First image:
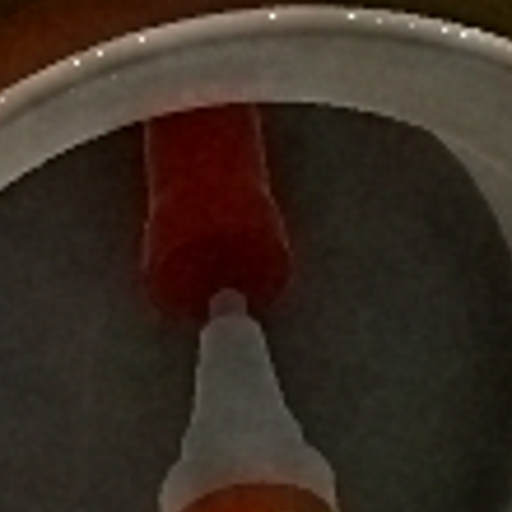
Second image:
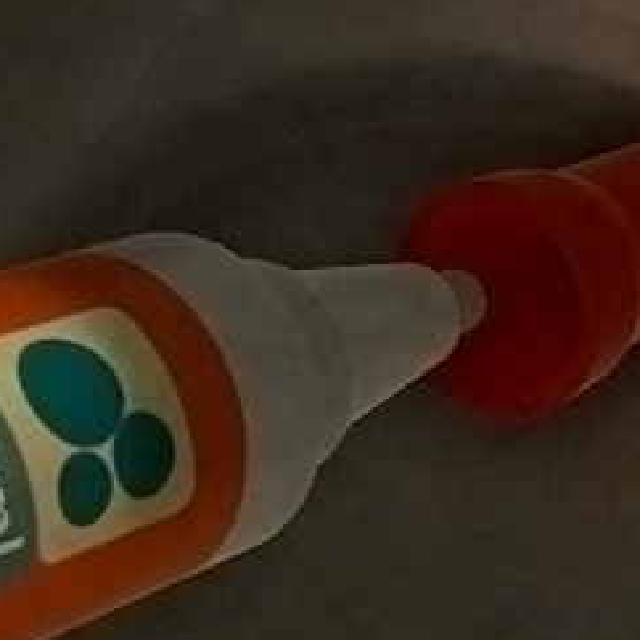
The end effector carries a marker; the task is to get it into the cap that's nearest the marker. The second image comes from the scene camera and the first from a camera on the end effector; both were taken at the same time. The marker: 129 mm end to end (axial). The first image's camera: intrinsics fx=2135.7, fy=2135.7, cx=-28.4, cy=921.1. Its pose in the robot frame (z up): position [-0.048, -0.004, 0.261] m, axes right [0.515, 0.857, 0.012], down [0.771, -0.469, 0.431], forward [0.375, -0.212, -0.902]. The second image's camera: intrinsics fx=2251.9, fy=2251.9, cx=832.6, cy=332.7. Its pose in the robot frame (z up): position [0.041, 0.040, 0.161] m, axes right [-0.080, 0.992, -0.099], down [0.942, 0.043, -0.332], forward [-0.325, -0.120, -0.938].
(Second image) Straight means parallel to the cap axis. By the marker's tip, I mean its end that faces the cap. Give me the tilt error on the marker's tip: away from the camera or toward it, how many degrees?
Away from the camera, 2.1°

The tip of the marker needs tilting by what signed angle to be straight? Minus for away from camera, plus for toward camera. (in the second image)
+2.1°

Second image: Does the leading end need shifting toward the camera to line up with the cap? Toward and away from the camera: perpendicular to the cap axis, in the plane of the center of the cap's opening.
no

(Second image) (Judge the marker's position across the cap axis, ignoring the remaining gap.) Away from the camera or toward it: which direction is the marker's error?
Toward the camera.

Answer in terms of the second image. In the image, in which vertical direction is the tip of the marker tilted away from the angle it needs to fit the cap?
Down

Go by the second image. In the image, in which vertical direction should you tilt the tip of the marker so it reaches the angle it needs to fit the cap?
Up
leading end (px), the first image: (226, 297)
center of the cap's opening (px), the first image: (217, 276)
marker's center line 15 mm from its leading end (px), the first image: (238, 411)
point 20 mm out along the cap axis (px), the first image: (234, 435)
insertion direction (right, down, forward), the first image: [-0.04, -0.91, 0.41]
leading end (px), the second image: (466, 297)
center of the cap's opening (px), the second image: (493, 302)
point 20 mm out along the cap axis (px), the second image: (287, 397)
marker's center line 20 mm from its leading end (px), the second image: (249, 373)
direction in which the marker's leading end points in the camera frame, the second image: [0.42, -0.21, 0.88]
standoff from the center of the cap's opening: 4.4 mm
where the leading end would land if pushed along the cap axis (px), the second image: (507, 278)
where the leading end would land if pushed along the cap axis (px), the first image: (223, 263)

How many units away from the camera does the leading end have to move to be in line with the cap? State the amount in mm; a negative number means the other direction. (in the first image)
1.9
